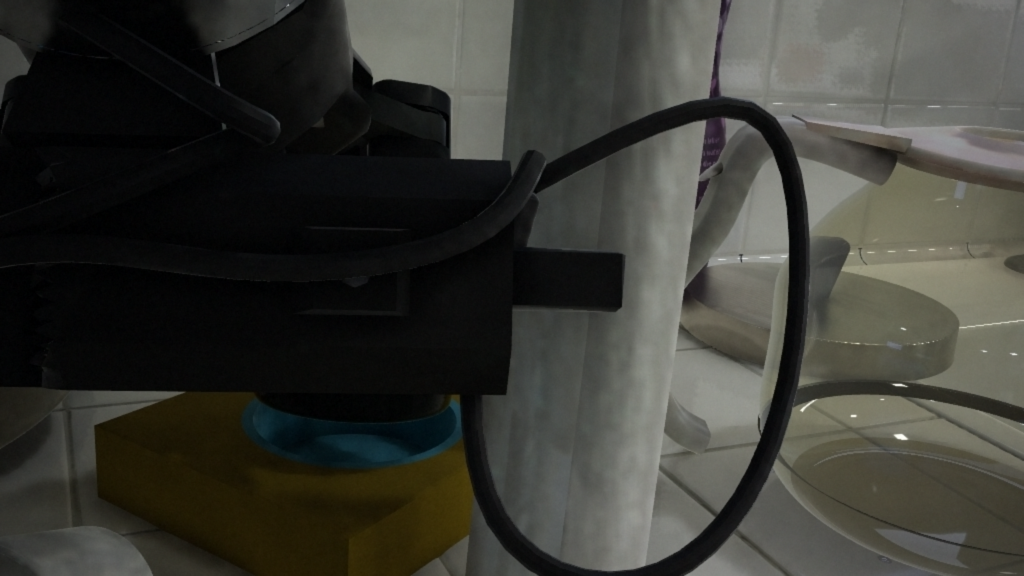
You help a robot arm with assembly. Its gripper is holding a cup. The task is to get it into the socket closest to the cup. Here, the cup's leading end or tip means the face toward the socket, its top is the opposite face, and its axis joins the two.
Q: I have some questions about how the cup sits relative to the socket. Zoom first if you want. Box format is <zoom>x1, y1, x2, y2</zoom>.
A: <zoom>110, 166, 520, 576</zoom>
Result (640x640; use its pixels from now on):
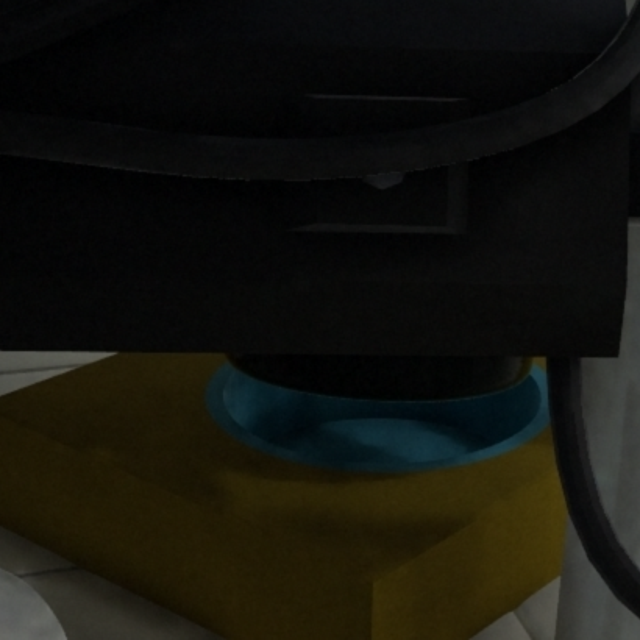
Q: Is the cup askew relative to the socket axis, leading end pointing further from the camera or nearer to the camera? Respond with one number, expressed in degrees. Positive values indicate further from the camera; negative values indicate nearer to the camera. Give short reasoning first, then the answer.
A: If it were straight, the cup would be seen about 66° from end-on
It's seen about 77° from end-on
Its top leans 77 - 66 = 11° further from the camera, so its leading end points nearer to the camera
Answer: -11
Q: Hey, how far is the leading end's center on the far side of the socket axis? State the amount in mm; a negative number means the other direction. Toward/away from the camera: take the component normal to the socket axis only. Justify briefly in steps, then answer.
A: Leading end at (378, 368), socket at (384, 391)
Gap along the axis ≈ 11.7 mm
Pushed straight in, it lands at (377, 415)
Its miss has a component of 24.1 px nearer to the camera
Scale that way ≈ 1.8 px/mm
Offset = 24.1 / 1.8 = 13.4 mm
Answer: -13.4
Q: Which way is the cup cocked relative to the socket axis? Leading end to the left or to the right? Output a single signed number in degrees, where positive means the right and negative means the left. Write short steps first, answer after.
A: Leading end at (378, 368)
10 mm back along its center line: (382, 326)
If it were straight, that would be at (380, 328)
The difference has a component of 1.8 px to the right
At about 4.41 px/mm, that's 1.8 / 4.41 = 0.4 mm
Its top leans asin(0.4 / 10) = 2° that way, so its leading end points to the left
Answer: -2
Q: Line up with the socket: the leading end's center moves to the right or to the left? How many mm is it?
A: Right, 1.5 mm
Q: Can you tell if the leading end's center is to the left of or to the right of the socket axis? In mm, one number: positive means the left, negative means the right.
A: +1.5
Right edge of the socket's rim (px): (540, 393)
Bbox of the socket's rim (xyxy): [223, 331, 540, 463]
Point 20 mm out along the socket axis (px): (387, 313)
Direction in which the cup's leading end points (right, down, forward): [-0.09, 0.99, 0.10]
